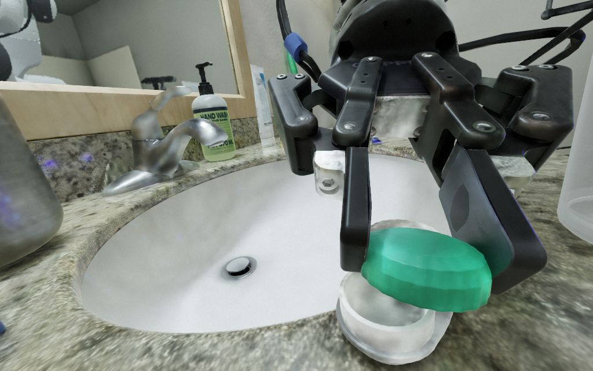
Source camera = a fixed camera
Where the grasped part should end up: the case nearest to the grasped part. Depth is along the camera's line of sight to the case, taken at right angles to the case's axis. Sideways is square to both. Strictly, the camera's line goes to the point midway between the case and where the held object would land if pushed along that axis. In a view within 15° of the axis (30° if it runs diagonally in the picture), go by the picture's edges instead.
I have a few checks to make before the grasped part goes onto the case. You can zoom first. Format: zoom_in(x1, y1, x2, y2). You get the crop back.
zoom_in(280, 71, 580, 371)
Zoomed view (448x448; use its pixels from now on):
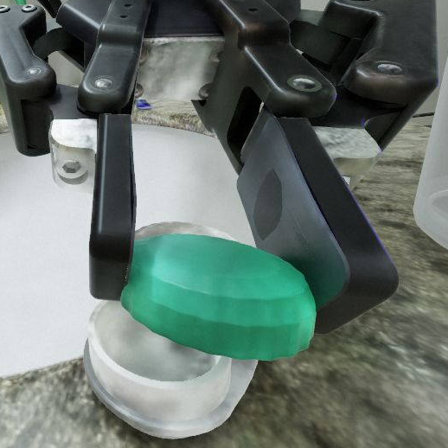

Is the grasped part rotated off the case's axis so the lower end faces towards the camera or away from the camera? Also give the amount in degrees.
11° towards

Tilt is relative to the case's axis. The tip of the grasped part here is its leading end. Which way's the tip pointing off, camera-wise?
Toward the camera.

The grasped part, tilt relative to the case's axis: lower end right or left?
left

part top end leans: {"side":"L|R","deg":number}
{"side":"R","deg":3}

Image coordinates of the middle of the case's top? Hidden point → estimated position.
(154, 328)

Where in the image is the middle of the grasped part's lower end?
(203, 304)

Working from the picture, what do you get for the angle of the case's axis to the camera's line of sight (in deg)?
48

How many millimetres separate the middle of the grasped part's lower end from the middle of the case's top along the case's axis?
6.9 mm

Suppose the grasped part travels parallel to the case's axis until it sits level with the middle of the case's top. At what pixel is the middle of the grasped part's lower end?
(202, 333)
